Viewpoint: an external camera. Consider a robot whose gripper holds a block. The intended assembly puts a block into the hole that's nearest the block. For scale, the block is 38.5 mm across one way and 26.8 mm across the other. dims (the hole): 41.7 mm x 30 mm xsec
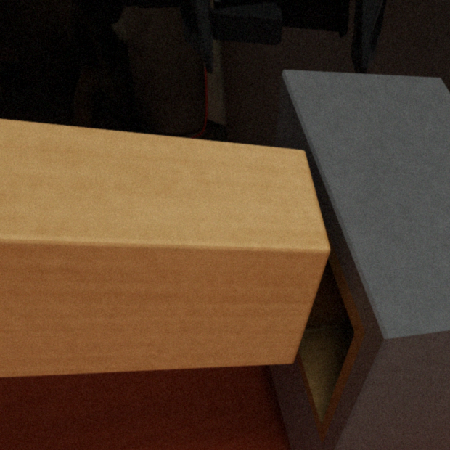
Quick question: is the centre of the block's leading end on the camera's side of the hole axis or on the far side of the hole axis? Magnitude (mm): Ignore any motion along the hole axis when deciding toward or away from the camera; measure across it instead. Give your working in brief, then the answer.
Leading end at (299, 265), hole at (318, 332)
Gap along the axis ≈ 5.0 mm
Pushed straight in, it lands at (321, 263)
Its miss has a component of 11.1 px towards the camera
Scale that way ≈ 1.23 px/mm
Offset = 11.1 / 1.23 = 9.0 mm
Final answer: 9.0 mm to the camera's side
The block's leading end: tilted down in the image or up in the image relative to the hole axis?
down
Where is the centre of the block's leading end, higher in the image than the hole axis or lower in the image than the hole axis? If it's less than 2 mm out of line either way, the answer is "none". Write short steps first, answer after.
Leading end at (299, 265), hole at (318, 332)
Gap along the axis ≈ 5.0 mm
Pushed straight in, it lands at (321, 263)
Its miss has a component of 67.4 px up in the image
Scale that way ≈ 4.41 px/mm
Offset = 67.4 / 4.41 = 15.3 mm
Final answer: higher
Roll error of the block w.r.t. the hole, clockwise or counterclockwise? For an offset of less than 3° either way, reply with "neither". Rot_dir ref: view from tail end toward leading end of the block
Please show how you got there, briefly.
Across its leading end, its midline runs from (289, 220) to (310, 315)
Matched to the hole, that would run from (289, 220) to (310, 315)
So it's rolled about 0°
Final answer: neither
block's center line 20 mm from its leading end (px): (202, 263)
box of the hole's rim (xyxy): [293, 221, 354, 425]
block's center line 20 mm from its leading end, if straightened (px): (203, 273)
